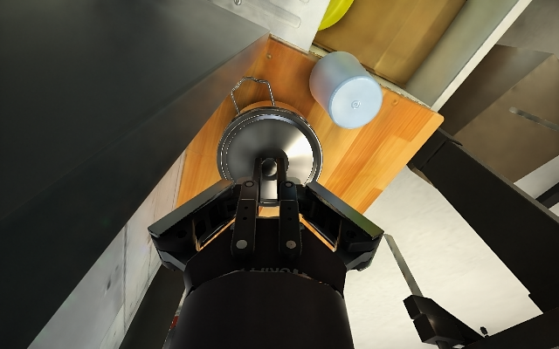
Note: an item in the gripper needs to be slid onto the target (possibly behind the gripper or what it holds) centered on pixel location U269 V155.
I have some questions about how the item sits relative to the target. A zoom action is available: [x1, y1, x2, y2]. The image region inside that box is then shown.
[180, 80, 380, 280]
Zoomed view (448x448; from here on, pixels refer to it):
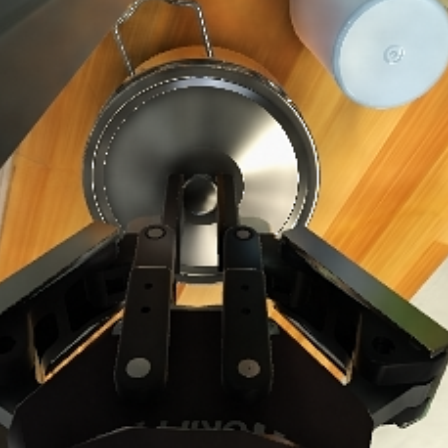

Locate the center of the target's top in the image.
(201, 167)

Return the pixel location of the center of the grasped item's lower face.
(201, 183)

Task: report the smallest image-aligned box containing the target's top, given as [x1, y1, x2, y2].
[88, 58, 311, 252]

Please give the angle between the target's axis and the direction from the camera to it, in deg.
31

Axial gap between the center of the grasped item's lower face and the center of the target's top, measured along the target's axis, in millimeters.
12.0 mm

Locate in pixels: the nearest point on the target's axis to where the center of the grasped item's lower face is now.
(200, 182)

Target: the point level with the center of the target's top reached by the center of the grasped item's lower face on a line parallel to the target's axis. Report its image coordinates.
(202, 168)

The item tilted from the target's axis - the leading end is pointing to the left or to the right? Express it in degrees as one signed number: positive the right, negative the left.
1

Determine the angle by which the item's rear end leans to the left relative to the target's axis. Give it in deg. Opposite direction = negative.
1

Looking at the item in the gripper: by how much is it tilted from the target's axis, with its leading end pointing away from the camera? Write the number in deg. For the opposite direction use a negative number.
10

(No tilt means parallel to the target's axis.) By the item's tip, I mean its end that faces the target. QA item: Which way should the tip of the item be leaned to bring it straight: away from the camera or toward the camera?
The tip should be leaned 10° toward the camera.
